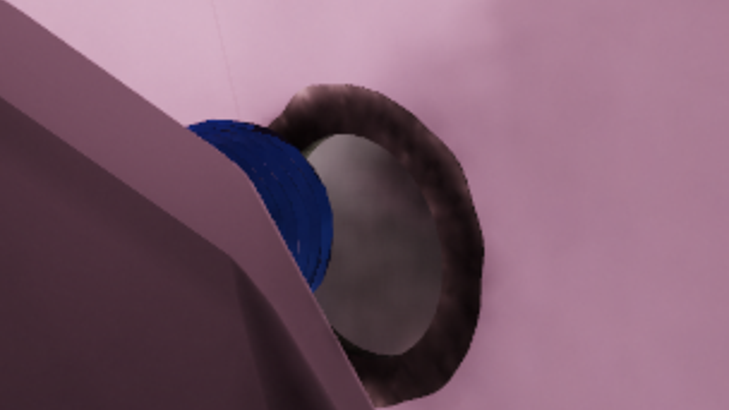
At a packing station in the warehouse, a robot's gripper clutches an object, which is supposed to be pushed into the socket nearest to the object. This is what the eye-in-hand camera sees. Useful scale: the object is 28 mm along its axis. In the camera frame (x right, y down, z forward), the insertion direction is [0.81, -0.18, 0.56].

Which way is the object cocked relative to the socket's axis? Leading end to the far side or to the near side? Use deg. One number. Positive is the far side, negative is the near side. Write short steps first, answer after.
If it were straight, the object would be seen about 49° from end-on
It's seen about 22° from end-on
Its tail end leans 49 - 22 = 27° to the near side, so its leading end points to the far side
Answer: +27
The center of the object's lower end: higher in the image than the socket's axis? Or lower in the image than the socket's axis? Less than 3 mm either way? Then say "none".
none
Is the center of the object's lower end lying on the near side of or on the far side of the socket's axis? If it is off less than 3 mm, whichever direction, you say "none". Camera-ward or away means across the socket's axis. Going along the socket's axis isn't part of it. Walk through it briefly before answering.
Leading end at (232, 224), socket at (357, 247)
Gap along the axis ≈ 3.8 mm
Pushed straight in, it lands at (304, 204)
Its miss has a component of 38.8 px to the far side
Scale that way ≈ 17.63 px/mm
Offset = 38.8 / 17.63 = 2.2 mm
Answer: none
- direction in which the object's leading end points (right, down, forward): [0.46, -0.12, 0.88]
